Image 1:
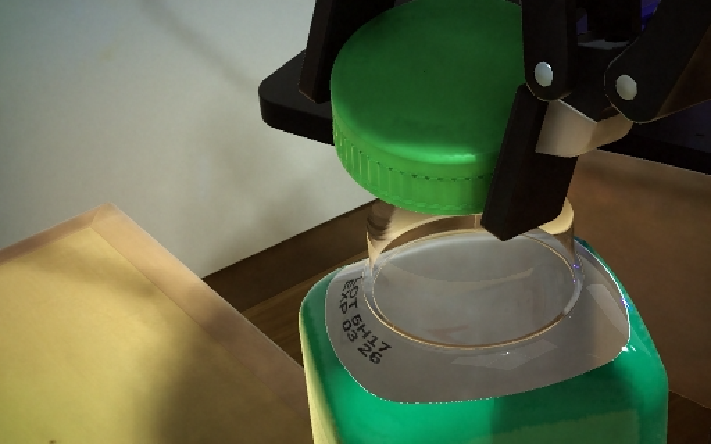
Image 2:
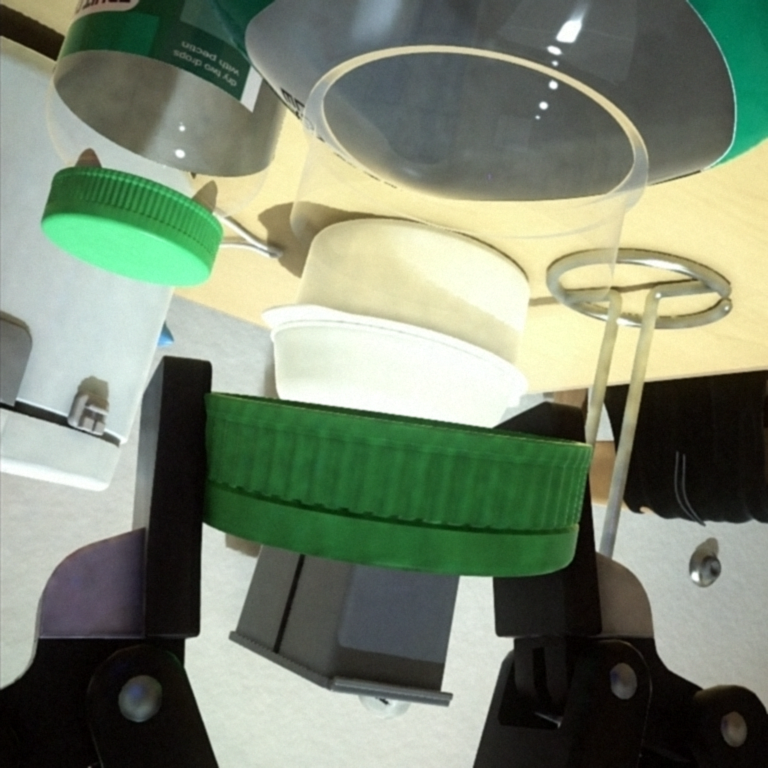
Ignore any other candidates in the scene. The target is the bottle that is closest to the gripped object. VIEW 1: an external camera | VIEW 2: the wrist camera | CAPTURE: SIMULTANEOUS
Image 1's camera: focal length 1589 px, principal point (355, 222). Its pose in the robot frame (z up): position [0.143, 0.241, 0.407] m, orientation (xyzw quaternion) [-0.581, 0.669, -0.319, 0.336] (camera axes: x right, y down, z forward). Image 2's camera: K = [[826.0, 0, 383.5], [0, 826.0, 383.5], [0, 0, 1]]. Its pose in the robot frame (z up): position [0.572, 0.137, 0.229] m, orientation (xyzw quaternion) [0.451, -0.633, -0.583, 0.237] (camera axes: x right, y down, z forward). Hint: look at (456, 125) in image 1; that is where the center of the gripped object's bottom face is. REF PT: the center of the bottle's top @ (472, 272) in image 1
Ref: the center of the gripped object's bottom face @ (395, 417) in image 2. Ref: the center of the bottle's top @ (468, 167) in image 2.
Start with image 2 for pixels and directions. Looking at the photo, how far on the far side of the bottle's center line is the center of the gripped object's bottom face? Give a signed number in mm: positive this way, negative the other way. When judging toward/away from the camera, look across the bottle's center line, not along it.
-0.3
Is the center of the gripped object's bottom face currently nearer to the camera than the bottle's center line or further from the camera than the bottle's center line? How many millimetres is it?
Nearer, 0.3 mm
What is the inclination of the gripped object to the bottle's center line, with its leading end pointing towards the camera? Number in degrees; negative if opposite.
11
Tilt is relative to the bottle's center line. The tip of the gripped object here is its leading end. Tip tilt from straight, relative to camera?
11° toward the camera.
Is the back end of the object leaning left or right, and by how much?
Right, 5°
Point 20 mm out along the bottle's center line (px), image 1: (469, 207)
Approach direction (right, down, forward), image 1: [0.08, 0.82, 0.57]
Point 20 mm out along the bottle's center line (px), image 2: (443, 280)
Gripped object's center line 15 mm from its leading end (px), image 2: (381, 514)
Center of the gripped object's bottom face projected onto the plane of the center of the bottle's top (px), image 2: (453, 163)
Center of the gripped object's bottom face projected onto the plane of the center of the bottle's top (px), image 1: (463, 269)
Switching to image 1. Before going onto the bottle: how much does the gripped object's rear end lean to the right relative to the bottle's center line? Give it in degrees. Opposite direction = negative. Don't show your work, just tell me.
0
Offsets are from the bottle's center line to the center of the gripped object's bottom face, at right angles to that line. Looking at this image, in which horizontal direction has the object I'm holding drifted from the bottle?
To the left.
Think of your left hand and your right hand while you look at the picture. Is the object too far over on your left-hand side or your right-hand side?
It's too far over on the left-hand side.
